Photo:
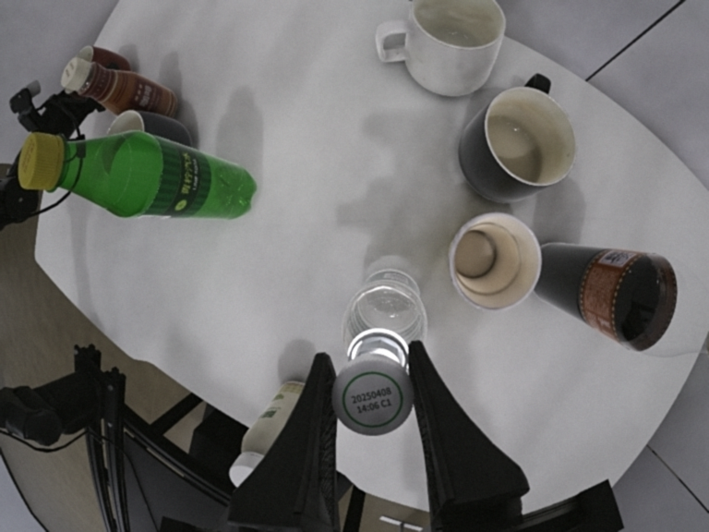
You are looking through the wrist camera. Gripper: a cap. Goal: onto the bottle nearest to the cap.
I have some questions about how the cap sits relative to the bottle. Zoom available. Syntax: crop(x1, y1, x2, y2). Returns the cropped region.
crop(310, 300, 440, 430)
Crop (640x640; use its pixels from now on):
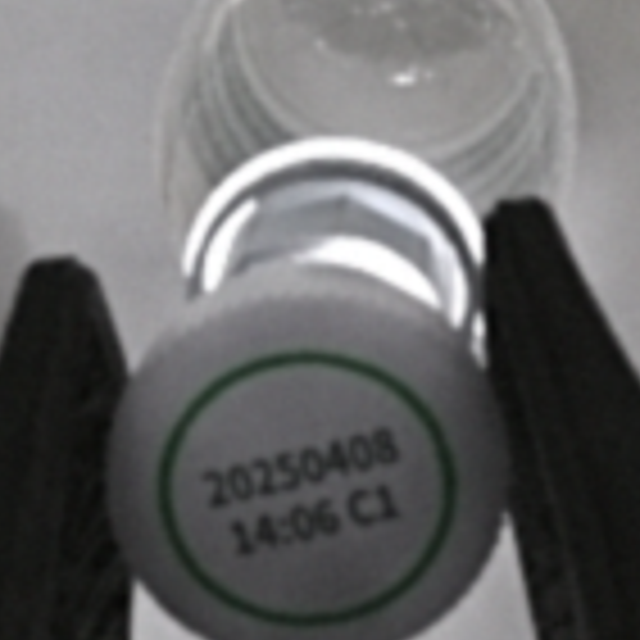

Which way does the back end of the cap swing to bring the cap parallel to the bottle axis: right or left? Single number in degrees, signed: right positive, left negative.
-2

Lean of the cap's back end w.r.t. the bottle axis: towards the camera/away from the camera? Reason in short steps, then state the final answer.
Leading end at (310, 440)
10 mm back along its center line: (308, 476)
If it were straight, that would be at (298, 501)
The difference has a component of 24.6 px towards the camera
At about 10.79 px/mm, that's 24.6 / 10.79 = 2.3 mm
Its back end leans asin(2.3 / 10) = 13° that way, so its leading end points away from the camera
Answer: towards

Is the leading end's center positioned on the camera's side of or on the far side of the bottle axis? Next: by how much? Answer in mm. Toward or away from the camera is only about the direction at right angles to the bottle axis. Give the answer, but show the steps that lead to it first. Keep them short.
Leading end at (310, 440), bottle at (323, 353)
Gap along the axis ≈ 23.6 mm
Pushed straight on, it lands at (332, 323)
Its miss has a component of 31.0 px towards the camera
Scale that way ≈ 9.08 px/mm
Offset = 31.0 / 9.08 = 3.4 mm
Answer: camera's side, 3.4 mm

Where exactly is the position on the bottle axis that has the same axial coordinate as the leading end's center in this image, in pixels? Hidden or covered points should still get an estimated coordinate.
(299, 473)
